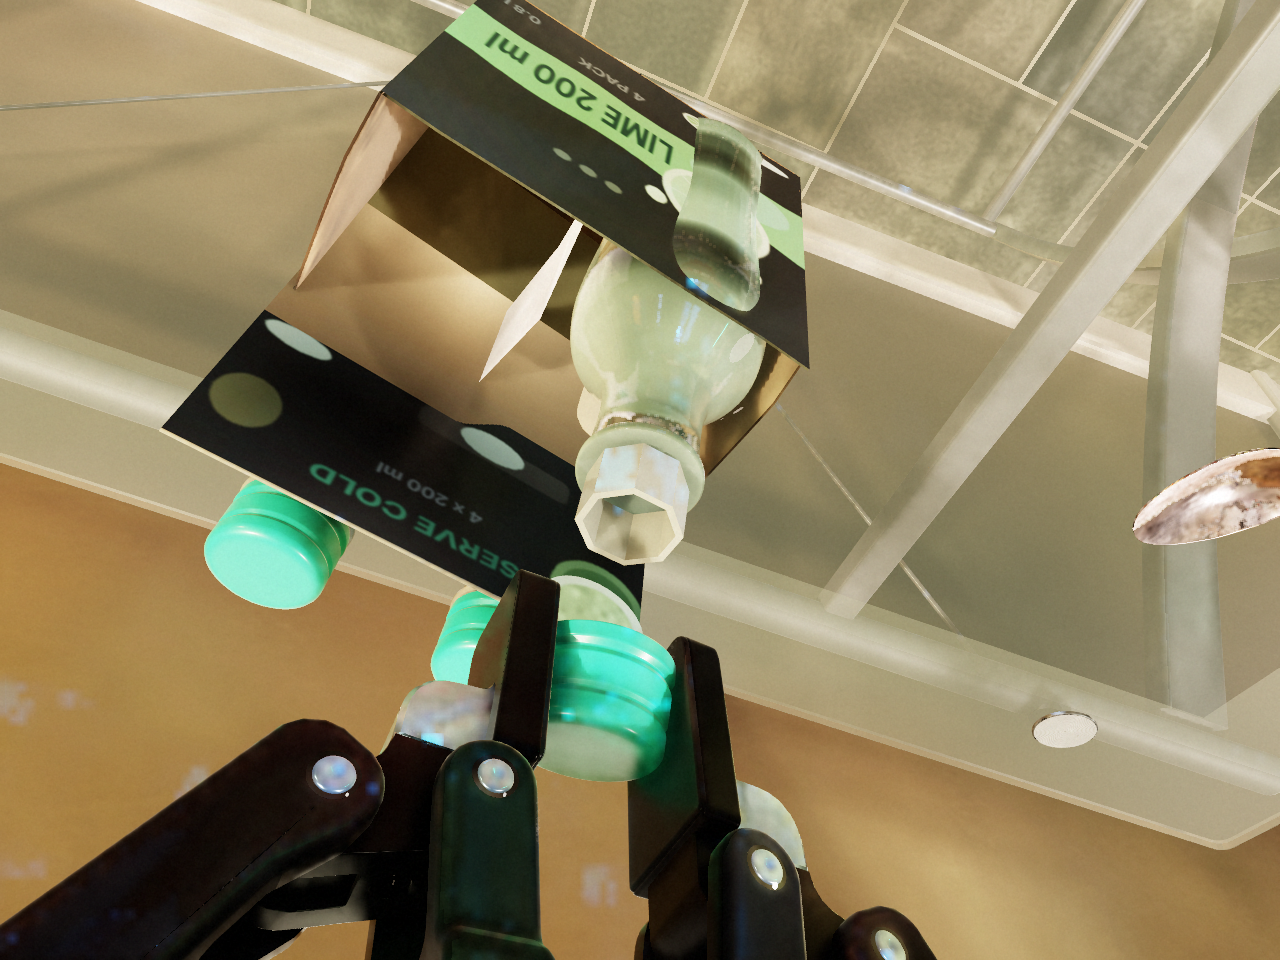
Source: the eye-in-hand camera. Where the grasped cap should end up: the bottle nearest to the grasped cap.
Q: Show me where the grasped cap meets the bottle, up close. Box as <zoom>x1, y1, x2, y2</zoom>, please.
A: <zoom>350, 360, 800, 810</zoom>
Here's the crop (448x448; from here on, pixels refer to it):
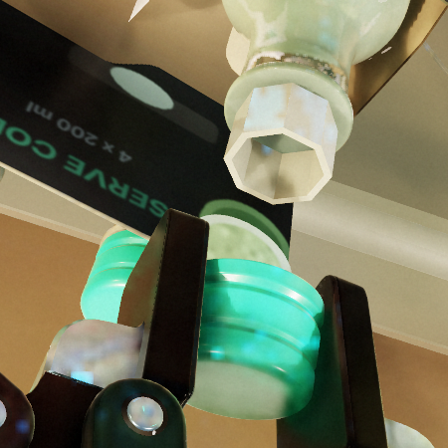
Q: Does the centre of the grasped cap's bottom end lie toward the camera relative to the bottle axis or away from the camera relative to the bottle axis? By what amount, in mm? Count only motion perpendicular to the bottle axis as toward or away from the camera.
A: Away, 4.5 mm
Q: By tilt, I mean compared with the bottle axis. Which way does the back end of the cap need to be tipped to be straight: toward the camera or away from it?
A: The back end needs to be tipped toward the camera.
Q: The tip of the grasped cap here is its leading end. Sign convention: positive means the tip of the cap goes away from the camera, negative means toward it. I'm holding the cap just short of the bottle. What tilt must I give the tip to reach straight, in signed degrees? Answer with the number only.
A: 9
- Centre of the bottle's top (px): [277, 167]
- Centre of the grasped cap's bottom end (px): [249, 296]
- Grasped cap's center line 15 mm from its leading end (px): [232, 381]
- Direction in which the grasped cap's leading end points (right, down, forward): [0.15, -0.76, 0.63]
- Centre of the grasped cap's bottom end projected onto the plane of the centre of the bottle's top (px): [272, 183]
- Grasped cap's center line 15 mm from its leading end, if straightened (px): [233, 374]
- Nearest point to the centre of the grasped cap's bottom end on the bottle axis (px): [254, 281]
